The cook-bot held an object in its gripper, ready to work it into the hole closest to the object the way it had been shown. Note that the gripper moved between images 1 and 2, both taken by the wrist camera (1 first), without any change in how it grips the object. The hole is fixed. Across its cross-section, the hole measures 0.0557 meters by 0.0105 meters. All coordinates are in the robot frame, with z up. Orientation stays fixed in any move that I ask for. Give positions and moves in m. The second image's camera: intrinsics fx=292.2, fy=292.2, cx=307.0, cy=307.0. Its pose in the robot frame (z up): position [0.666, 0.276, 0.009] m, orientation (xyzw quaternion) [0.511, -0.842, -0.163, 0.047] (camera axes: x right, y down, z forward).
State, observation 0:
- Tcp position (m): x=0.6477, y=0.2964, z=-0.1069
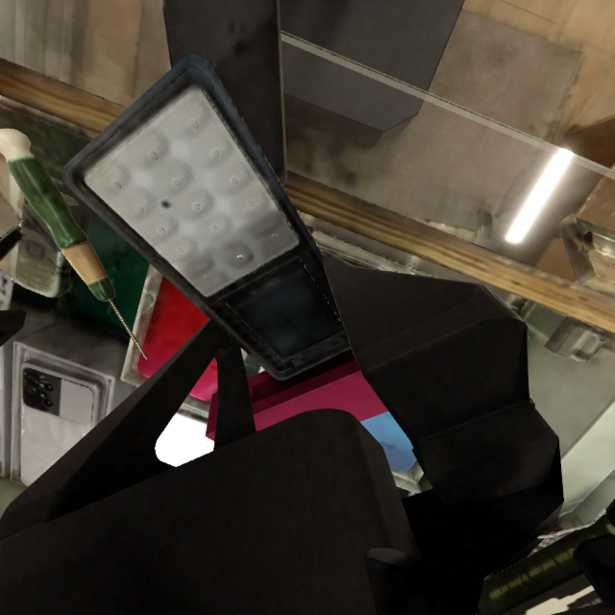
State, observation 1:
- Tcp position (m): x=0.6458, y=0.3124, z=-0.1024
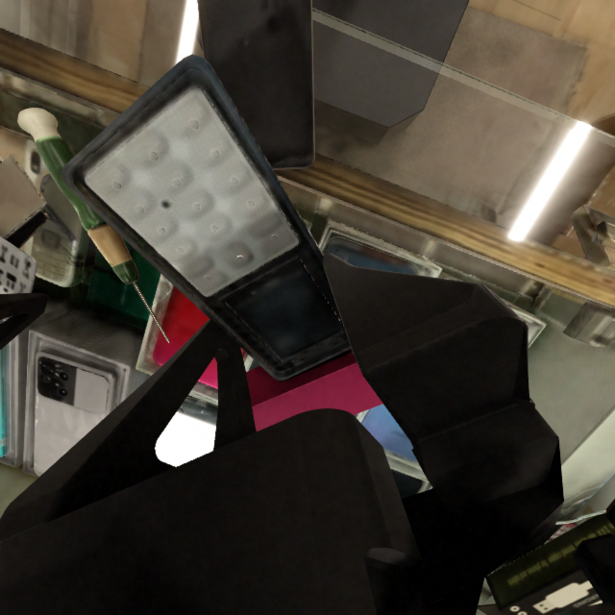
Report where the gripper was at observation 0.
x=0.6477, y=0.2964, z=-0.1069
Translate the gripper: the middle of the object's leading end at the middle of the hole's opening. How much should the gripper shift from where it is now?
x=0.0002, y=-0.0030, z=-0.0021
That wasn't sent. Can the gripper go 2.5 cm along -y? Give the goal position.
x=0.6458, y=0.2874, z=-0.1024
